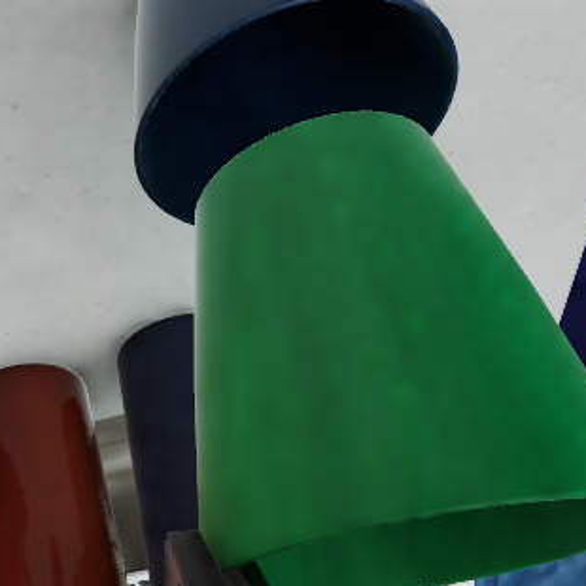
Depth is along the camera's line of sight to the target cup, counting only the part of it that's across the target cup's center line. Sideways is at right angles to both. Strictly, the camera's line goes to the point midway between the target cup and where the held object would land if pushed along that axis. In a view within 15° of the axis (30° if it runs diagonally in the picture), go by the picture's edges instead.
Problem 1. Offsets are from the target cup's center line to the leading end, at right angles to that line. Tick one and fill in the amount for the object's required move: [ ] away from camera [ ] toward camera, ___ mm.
Away from camera, 16.2 mm
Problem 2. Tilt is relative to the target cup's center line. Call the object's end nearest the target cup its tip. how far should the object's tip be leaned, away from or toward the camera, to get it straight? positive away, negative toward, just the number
+5°
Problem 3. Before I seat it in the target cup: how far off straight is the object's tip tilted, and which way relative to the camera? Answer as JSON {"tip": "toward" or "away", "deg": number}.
{"tip": "toward", "deg": 5}
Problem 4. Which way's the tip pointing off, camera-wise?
Toward the camera.
